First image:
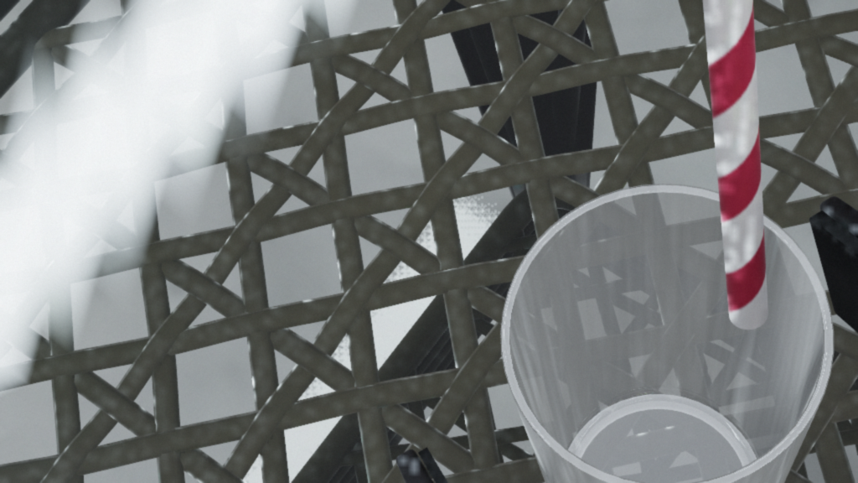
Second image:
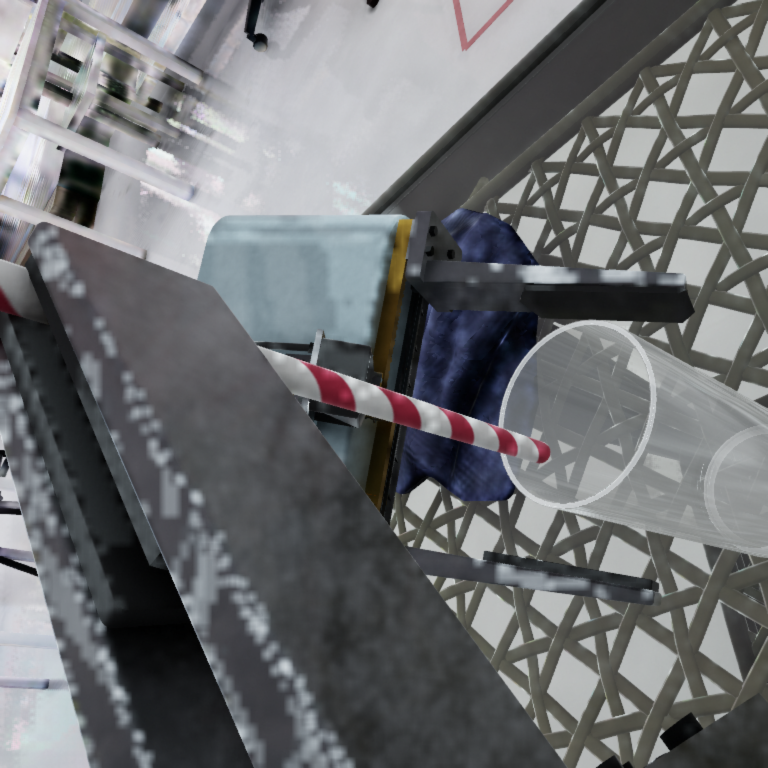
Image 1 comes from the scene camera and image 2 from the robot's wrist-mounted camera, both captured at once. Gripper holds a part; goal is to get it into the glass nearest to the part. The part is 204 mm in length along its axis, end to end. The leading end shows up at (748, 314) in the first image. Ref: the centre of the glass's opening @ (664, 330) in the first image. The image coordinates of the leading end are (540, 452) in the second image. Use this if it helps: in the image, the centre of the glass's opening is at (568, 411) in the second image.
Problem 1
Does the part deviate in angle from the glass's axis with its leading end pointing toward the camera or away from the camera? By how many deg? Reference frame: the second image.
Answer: Away, 16.5°
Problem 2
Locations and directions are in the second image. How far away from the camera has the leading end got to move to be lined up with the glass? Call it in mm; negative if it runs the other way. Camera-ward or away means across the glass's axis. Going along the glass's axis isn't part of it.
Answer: -2.3
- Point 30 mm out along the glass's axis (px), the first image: (665, 264)
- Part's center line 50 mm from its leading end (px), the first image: (735, 110)
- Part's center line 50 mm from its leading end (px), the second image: (450, 424)
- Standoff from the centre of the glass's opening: 3.0 mm
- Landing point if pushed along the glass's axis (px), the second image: (546, 454)
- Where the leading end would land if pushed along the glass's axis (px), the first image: (747, 320)
